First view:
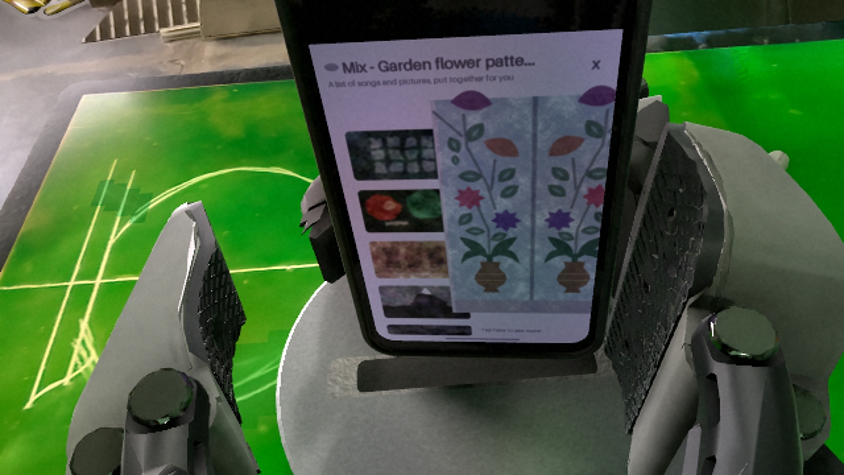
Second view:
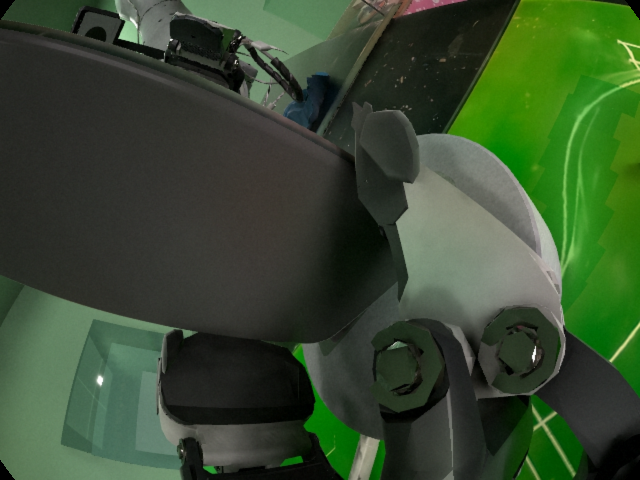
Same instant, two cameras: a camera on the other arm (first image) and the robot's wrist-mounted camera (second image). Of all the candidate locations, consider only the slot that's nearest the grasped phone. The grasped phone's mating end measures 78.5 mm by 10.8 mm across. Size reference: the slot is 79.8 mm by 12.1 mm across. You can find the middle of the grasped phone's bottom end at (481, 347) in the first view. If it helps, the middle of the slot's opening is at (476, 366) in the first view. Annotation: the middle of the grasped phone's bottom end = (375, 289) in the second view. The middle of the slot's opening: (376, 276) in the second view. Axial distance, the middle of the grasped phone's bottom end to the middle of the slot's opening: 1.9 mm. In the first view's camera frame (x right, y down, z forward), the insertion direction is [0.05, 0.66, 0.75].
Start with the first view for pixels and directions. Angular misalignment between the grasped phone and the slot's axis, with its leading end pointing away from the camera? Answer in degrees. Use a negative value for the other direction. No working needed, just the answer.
-5
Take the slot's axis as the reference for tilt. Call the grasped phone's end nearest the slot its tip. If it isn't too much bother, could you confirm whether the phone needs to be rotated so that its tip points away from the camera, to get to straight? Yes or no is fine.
Yes
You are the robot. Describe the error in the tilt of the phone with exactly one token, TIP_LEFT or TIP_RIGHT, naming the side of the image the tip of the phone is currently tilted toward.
TIP_RIGHT
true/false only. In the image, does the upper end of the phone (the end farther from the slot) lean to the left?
true
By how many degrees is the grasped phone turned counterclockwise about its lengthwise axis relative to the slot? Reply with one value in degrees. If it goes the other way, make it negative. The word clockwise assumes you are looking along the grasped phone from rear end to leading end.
-9
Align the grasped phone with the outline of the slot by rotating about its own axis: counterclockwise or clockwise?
Counterclockwise
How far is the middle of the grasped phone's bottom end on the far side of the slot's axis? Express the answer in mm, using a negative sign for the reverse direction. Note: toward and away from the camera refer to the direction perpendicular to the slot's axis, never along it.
+6
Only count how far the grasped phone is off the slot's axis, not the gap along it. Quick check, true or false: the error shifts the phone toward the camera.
False
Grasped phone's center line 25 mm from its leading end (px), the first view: (478, 298)
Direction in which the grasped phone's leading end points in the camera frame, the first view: [0.10, 0.72, 0.68]
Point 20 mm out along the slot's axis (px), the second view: (338, 265)
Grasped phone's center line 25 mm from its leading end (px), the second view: (328, 278)
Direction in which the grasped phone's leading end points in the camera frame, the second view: [0.79, 0.27, 0.56]
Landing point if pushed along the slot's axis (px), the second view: (379, 290)
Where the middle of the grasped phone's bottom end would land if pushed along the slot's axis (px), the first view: (481, 350)
